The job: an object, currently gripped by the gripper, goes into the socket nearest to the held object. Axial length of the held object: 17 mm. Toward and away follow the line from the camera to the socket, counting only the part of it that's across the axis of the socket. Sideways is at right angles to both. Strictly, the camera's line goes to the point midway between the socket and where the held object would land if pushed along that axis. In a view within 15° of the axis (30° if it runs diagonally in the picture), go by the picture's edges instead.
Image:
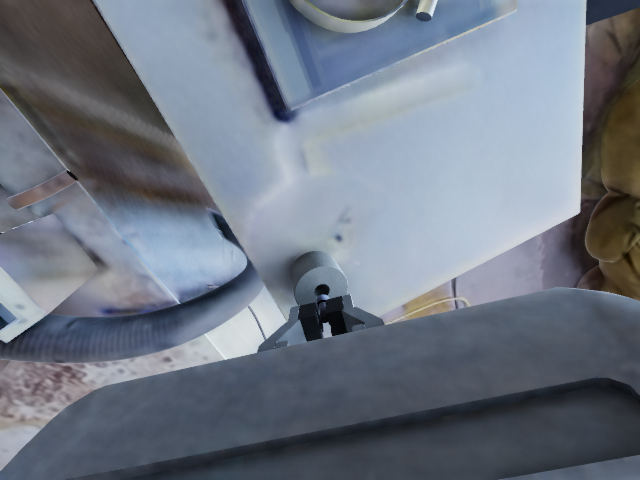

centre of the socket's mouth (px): (322, 291)
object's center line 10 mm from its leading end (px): (323, 311)
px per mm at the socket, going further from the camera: 1.4
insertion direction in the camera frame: [-0.23, -0.34, 0.91]
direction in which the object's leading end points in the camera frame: [-0.04, -0.45, 0.89]
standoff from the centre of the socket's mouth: 4.6 mm
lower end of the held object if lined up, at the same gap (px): (323, 295)
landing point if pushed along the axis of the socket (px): (321, 295)
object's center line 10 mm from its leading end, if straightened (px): (327, 309)
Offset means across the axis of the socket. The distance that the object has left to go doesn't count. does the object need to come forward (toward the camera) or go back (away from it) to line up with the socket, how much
forward, 2.7 mm
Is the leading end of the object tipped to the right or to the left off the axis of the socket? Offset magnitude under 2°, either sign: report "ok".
right
